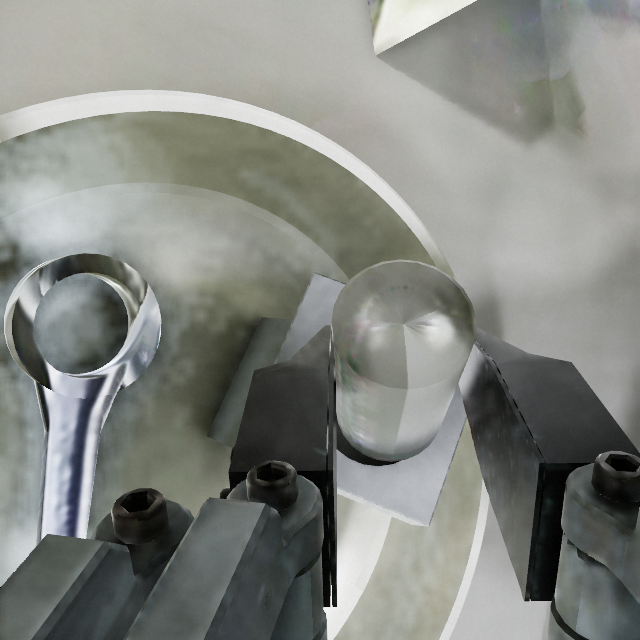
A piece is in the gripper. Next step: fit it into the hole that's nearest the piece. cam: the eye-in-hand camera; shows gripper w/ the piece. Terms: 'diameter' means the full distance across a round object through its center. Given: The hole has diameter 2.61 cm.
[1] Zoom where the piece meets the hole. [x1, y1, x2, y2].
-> [250, 240, 540, 530]
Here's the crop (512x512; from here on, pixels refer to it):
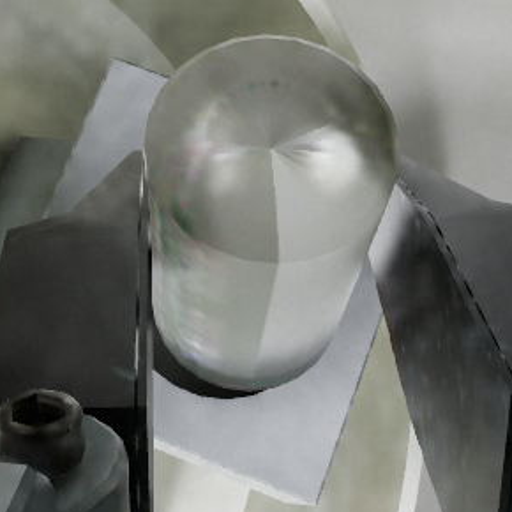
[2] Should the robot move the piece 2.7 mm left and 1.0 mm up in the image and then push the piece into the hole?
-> Not yet. Tilt the piece's tail end 10° down in the image, pivoting on its leading end. Then make that move, and push it straight in.
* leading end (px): (245, 301)
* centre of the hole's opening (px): (223, 297)
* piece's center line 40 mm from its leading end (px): (267, 169)
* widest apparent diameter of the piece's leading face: 188 px
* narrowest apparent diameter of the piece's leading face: 176 px
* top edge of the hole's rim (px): (221, 199)
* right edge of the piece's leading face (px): (339, 300)
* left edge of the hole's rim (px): (123, 297)
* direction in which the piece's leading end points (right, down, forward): [0.04, 0.44, 0.89]
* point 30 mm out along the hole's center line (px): (234, 252)
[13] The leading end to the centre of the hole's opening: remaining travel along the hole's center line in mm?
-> Hard to tell from nearly end-on: probably 0 to 6 mm. A look from the side would help.
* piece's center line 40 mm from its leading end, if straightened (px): (269, 237)
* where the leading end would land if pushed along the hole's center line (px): (244, 304)
